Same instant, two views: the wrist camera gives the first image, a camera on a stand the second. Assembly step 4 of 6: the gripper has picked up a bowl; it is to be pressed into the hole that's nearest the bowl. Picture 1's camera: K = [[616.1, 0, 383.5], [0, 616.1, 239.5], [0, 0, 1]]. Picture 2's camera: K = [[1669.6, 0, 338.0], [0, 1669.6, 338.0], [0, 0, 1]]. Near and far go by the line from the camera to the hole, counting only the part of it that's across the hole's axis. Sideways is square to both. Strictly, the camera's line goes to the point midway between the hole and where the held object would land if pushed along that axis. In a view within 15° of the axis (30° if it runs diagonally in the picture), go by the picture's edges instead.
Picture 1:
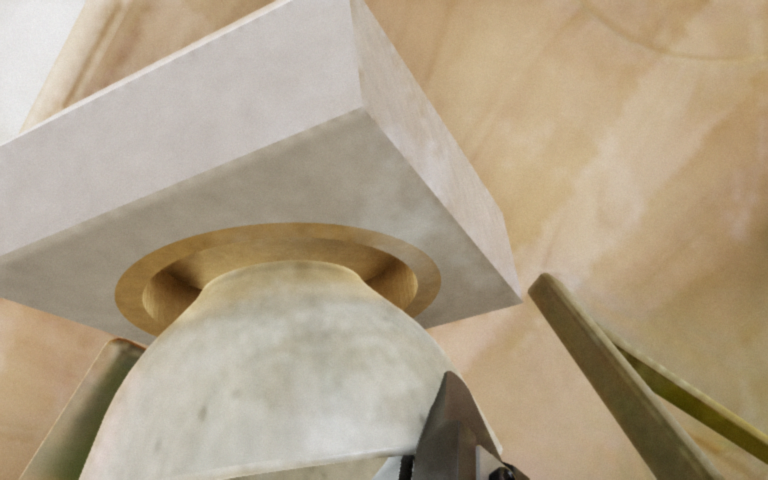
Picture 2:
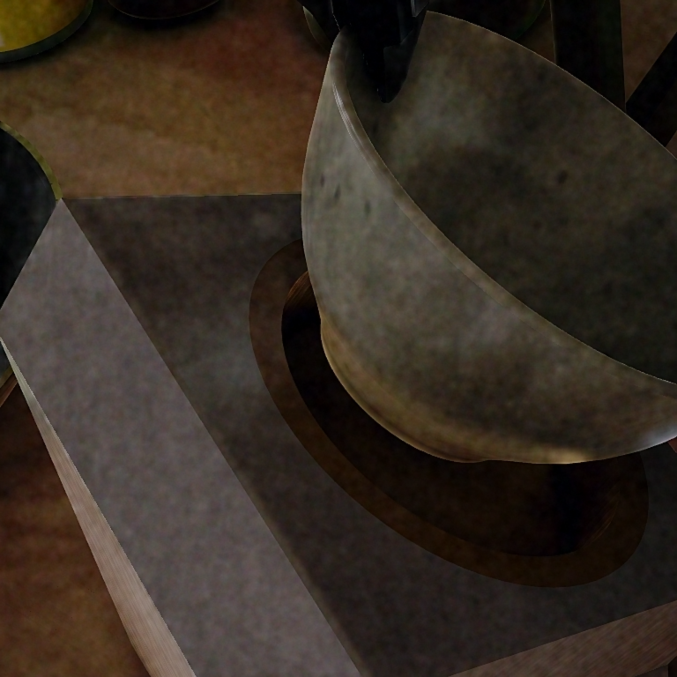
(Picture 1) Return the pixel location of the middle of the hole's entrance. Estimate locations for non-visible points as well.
[285, 301]

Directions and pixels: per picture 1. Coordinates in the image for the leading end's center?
[283, 292]

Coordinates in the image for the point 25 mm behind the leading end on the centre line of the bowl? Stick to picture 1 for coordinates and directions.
[289, 371]

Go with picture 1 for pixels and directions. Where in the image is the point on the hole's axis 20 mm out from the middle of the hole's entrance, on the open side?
[287, 360]

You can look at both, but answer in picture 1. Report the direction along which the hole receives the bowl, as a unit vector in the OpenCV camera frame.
[-0.11, -0.88, 0.47]

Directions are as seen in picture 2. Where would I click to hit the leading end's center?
[415, 376]

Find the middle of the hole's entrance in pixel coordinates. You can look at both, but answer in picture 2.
[456, 396]

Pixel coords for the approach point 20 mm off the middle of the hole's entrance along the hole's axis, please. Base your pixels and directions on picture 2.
[504, 336]

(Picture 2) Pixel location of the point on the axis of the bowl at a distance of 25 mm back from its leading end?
[481, 297]

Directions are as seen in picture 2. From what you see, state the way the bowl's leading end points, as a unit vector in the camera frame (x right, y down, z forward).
[-0.53, 0.67, 0.52]

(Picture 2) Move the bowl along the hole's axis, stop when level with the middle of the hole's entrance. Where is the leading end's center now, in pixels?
[411, 381]

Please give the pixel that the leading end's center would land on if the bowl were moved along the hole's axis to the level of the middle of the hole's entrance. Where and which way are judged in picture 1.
[282, 287]

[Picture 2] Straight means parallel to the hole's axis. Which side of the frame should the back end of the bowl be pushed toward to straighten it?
Left

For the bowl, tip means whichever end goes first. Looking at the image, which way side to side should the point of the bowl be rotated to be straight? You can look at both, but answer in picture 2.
Right

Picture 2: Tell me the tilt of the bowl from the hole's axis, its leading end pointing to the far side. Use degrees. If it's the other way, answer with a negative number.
-3.3

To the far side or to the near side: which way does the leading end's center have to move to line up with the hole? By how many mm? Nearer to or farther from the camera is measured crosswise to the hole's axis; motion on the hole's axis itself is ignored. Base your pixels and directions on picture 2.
Far side, 6.2 mm

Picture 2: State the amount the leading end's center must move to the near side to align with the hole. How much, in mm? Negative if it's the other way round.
-6.2
